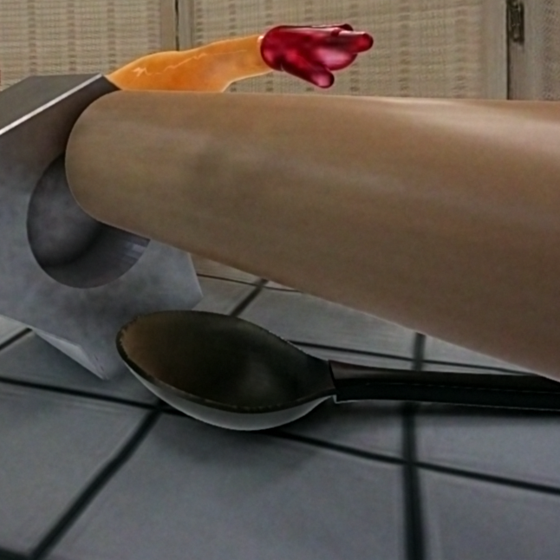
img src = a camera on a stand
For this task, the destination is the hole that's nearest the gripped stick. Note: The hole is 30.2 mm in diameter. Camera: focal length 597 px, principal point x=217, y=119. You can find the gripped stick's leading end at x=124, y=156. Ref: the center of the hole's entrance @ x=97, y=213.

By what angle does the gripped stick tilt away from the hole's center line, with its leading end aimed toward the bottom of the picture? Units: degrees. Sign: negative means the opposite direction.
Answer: -1.0

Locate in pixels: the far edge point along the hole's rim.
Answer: x=155, y=223

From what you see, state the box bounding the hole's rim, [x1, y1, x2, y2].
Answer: [26, 139, 157, 287]

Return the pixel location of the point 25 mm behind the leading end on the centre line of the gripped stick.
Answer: x=204, y=171

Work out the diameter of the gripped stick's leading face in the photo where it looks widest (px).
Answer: 135 px

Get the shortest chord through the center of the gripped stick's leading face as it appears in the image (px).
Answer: 113 px

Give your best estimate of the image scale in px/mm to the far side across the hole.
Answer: 4.2

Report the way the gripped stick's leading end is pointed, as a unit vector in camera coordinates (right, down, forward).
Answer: [-0.66, -0.05, 0.75]

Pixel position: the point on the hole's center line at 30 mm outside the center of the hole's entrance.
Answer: x=191, y=240

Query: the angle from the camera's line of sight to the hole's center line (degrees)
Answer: 32.3°

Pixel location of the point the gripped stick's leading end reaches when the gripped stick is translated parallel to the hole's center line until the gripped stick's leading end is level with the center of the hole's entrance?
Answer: x=112, y=155

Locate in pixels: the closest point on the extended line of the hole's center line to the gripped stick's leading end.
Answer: x=108, y=216
